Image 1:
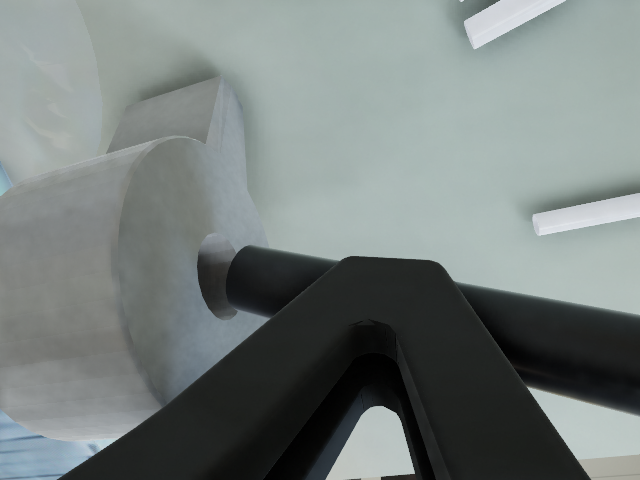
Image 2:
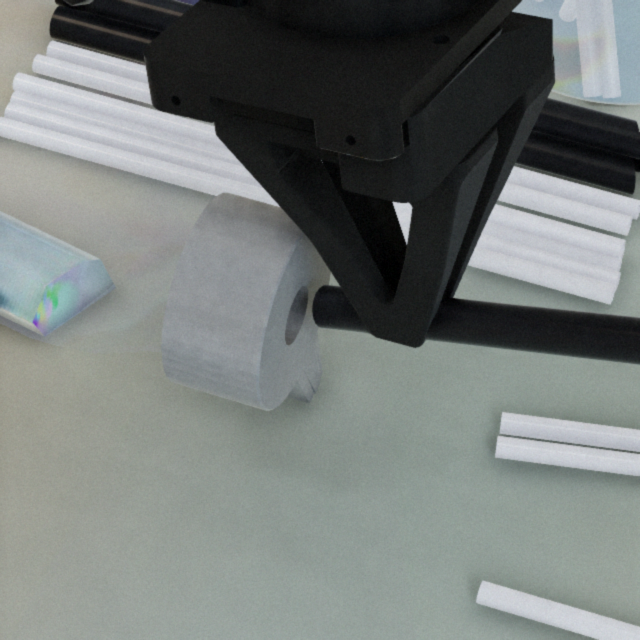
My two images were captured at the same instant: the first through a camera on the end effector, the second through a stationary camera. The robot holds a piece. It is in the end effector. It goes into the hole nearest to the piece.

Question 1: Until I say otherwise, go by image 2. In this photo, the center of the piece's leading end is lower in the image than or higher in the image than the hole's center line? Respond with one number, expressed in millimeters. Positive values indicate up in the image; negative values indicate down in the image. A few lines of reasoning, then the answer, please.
Leading end at (324, 306), hole at (296, 315)
Gap along the axis ≈ 6.9 mm
Pushed straight in, it lands at (300, 299)
Its miss has a component of 16.2 px up in the image
Scale that way ≈ 3.83 px/mm
Offset = 16.2 / 3.83 = 4.2 mm
Answer: 4.2
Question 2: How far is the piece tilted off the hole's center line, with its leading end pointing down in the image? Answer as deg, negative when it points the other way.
8
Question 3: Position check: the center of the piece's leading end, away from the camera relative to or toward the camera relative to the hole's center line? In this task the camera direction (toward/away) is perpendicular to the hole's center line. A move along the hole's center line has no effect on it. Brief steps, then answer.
Image 2: leading end at (324, 306), hole at (296, 315)
Image 1: leading end at (246, 277), hole at (222, 275)
Let g be the gap along the axis, d the offset away from image 2's camera, and s the offset downward in image 2
s ≈ -4.2 mm
In image 2 it looks 6.3 mm out along the axis: 0.97 g + 0.26 d = 6.3
In image 1 it looks 1.0 mm across the axis (down is positive): -1.0 d + 0.06 s = 1.0
Solving: g = 6.8 mm, d = -1.3 mm
Answer: toward
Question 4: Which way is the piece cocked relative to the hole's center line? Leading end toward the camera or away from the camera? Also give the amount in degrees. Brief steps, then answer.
If it were straight, the piece would be seen about 76° from end-on
It's seen about 57° from end-on
Its tail end leans 76 - 57 = 19° toward the camera, so its leading end points away from the camera
Answer: away, 19°
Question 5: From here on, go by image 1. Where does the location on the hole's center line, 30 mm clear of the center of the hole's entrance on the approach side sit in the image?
(382, 247)
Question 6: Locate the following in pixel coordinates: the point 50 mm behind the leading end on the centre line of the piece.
(591, 354)
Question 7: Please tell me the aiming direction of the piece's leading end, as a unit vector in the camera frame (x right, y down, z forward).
[-0.90, -0.15, 0.41]
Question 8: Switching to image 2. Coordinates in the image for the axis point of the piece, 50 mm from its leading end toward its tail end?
(491, 325)
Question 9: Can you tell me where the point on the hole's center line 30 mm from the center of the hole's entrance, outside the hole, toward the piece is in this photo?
(404, 346)
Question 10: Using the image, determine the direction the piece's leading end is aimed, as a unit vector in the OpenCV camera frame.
[-0.83, -0.09, 0.55]
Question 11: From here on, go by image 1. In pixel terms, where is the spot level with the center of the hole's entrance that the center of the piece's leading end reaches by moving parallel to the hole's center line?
(211, 283)
